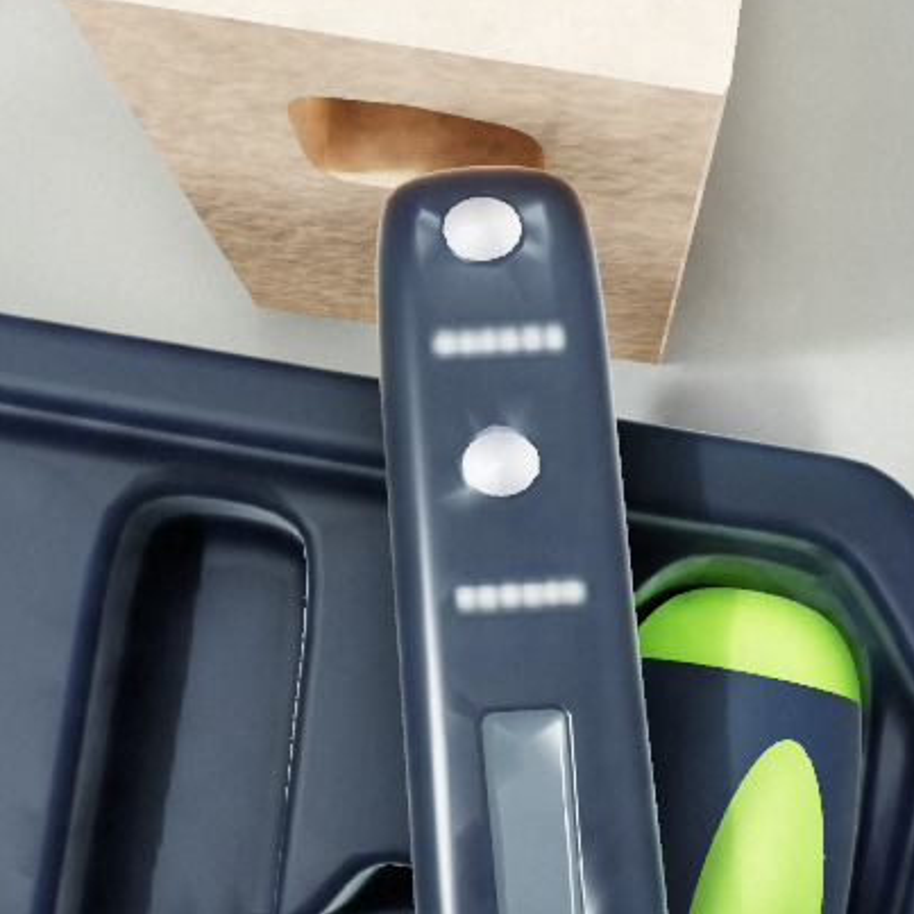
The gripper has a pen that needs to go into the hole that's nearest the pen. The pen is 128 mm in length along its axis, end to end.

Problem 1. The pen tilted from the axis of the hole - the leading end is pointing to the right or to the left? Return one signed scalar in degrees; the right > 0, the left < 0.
-12

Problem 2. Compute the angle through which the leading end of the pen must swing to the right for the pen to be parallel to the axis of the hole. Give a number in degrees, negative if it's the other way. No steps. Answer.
12
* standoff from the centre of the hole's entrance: 3.1 mm

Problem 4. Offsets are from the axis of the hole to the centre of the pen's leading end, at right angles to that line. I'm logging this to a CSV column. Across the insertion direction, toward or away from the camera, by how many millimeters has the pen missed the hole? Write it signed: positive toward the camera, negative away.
4.8

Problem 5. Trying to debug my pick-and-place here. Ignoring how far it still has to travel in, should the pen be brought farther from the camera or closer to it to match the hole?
Farther
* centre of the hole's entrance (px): (421, 153)
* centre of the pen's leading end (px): (480, 182)
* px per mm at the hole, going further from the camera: 6.1
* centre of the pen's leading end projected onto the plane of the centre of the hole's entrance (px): (485, 135)
